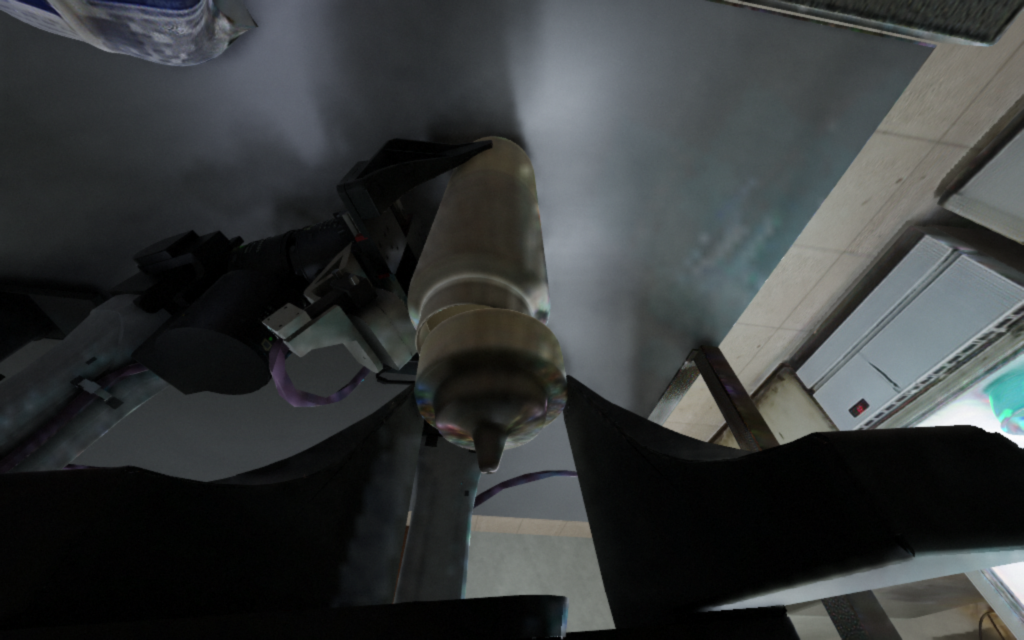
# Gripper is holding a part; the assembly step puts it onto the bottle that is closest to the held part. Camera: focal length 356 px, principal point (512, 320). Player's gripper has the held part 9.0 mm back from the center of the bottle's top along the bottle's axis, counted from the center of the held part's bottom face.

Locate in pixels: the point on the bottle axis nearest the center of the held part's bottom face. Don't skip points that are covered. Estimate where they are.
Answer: (473, 364)
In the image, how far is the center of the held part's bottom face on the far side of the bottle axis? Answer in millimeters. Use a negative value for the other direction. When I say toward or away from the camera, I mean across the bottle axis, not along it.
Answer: -2.8
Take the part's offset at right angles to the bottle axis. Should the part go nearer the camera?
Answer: No
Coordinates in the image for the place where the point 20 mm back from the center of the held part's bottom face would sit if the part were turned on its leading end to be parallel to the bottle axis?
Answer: (489, 400)
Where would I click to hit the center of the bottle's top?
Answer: (474, 349)
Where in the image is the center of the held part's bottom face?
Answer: (491, 361)
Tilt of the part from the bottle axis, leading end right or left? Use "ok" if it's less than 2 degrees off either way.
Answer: left
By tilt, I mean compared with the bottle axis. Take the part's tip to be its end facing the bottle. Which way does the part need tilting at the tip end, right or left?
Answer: Right
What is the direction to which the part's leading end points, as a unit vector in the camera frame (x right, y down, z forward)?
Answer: [-0.05, -0.66, 0.75]
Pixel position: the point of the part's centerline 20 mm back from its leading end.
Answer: (492, 400)
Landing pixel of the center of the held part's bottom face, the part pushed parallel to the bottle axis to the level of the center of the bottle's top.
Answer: (492, 346)
